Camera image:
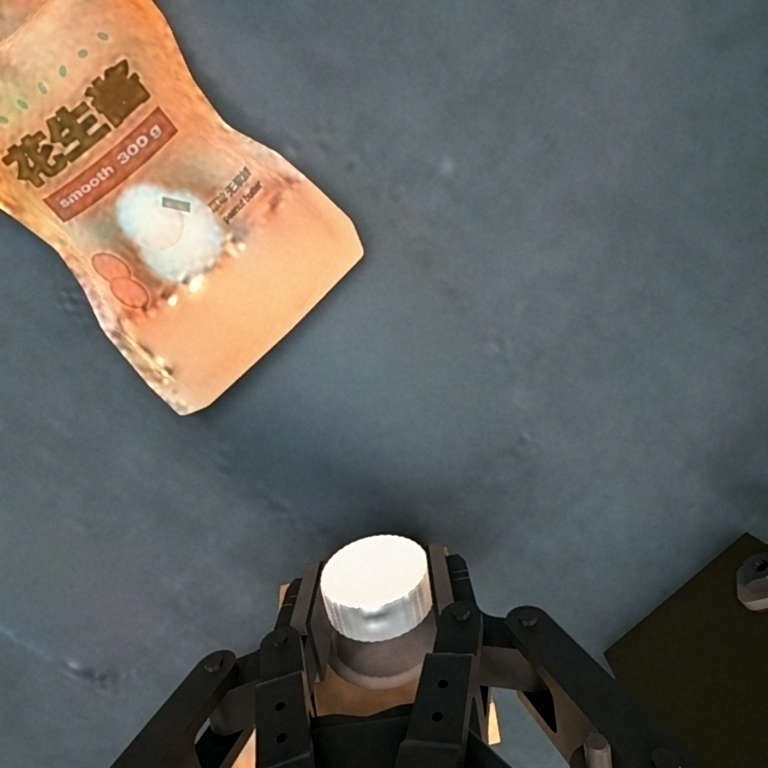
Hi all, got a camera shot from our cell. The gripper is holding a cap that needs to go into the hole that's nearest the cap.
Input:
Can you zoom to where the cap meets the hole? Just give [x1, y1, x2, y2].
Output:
[250, 500, 480, 730]
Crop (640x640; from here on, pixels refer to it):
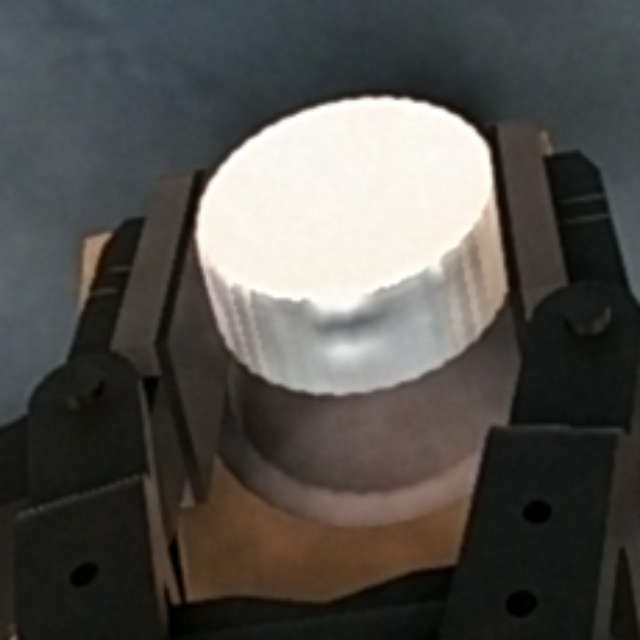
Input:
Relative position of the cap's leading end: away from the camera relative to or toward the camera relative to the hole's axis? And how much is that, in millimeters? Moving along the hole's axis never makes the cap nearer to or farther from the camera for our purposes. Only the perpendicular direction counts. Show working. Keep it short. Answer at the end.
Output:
Leading end at [364, 276], hole at [379, 345]
Gap along the axis ≈ 17.0 mm
Pushed straight in, it lands at [389, 362]
Its miss has a component of 19.7 px toward the camera
Scale that way ≈ 6.21 px/mm
Offset = 19.7 / 6.21 = 3.2 mm
=> Toward, 3.2 mm
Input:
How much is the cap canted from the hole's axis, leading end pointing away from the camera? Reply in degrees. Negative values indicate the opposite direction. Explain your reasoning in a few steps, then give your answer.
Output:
Leading end at [364, 276]
10 mm back along its center line: [350, 213]
If it were straight, that would be at [349, 221]
The difference has a component of 8.1 px away from the camera
At about 5.97 px/mm, that's 8.1 / 5.97 = 1.4 mm
Its back end leans asin(1.4 / 10) = 8° that way, so its leading end points toward the camera
=> -8
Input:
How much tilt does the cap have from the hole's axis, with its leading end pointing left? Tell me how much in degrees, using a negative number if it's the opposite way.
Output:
2
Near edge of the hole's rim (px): [419, 484]
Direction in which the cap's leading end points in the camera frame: [0.18, 0.93, 0.32]
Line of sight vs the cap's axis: 50°
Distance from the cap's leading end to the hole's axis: 3.2 mm
